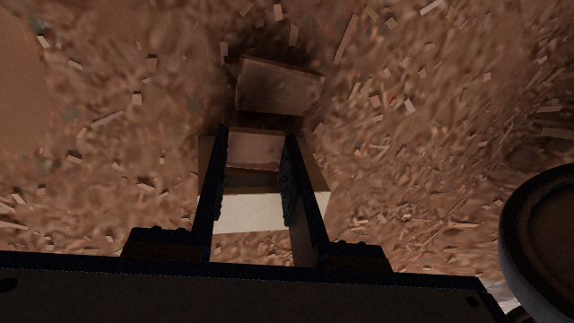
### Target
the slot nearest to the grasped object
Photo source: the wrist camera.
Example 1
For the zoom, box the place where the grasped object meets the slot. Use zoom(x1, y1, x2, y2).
zoom(210, 110, 320, 220)
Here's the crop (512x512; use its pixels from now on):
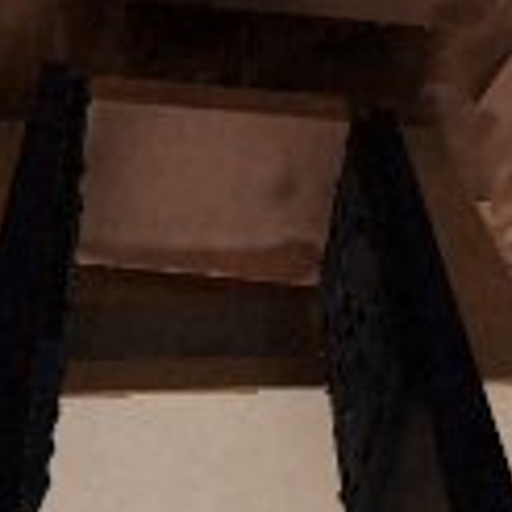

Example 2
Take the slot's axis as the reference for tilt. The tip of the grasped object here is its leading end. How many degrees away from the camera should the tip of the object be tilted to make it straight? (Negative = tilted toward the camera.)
9°

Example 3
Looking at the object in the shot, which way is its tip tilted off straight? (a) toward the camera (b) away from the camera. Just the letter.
a

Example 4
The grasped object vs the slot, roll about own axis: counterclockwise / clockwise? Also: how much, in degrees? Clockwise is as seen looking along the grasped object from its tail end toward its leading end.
8 degrees clockwise

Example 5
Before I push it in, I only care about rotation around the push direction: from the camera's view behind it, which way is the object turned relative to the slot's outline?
Clockwise
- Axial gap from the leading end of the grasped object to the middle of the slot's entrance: 9.4 mm
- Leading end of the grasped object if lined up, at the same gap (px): (191, 273)

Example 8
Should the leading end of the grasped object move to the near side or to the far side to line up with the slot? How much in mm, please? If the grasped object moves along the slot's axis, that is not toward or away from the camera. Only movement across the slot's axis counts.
2.2 mm to the near side

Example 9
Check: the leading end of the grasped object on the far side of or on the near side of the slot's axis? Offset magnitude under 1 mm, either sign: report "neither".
Far side
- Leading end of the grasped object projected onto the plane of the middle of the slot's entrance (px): (188, 319)
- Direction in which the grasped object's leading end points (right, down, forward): [-0.13, 0.89, 0.44]
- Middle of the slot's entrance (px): (185, 329)
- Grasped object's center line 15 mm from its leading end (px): (204, 159)
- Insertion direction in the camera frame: [-0.15, 0.81, 0.57]
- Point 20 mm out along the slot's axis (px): (198, 206)
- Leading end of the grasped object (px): (194, 263)
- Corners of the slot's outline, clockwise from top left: (41, 303), (312, 299), (329, 354), (45, 362)
